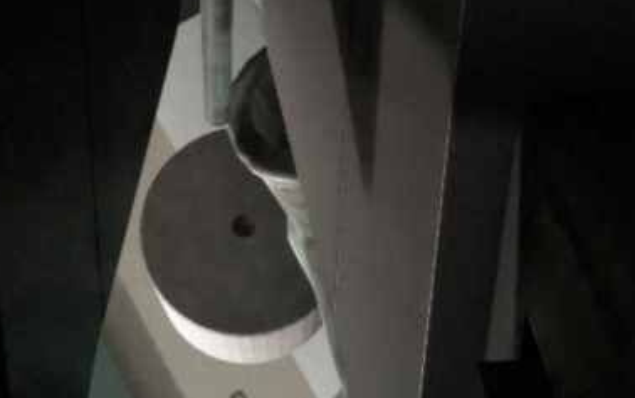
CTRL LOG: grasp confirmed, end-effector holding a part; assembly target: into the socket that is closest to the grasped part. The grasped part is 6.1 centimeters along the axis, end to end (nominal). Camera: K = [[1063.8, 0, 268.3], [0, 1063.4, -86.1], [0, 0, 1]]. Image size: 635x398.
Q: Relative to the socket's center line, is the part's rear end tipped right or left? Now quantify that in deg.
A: 3° right

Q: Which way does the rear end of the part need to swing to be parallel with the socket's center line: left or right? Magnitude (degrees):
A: 3° left

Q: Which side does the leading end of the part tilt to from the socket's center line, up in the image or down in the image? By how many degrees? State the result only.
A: 0°
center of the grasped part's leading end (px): [217, 115]
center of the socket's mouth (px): [243, 226]
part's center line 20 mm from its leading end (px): [217, 67]
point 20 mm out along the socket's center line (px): [240, 200]
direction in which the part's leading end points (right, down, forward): [-0.04, 0.52, 0.86]

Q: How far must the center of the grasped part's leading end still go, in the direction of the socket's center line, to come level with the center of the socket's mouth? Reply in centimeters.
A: Unclear when looking along the axis: probably 6.40 to 8.90 cm. A look from the side would help.
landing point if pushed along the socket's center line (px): [236, 227]
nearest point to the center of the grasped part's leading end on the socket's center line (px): [228, 113]
